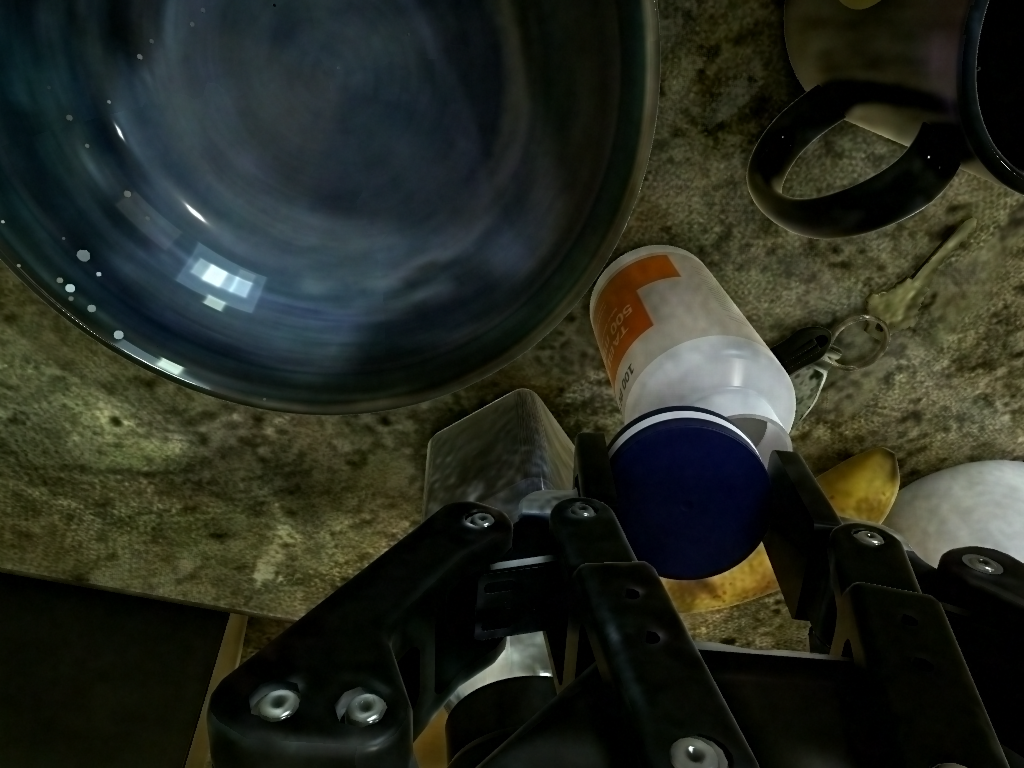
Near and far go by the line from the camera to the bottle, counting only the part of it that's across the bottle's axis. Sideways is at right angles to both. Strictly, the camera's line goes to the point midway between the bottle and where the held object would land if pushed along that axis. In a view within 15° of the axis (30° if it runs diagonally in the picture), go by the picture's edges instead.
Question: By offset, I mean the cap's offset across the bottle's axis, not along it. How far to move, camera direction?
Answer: 15.1 mm away from the camera.

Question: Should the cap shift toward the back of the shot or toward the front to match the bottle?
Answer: Toward the back

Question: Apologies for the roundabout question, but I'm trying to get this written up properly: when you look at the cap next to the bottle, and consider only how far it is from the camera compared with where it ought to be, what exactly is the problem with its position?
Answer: It's too close to the camera

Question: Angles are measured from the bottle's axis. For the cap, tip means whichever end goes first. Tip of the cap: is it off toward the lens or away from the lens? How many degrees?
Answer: Away from the lens, 18°

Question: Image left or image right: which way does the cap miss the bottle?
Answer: Image left
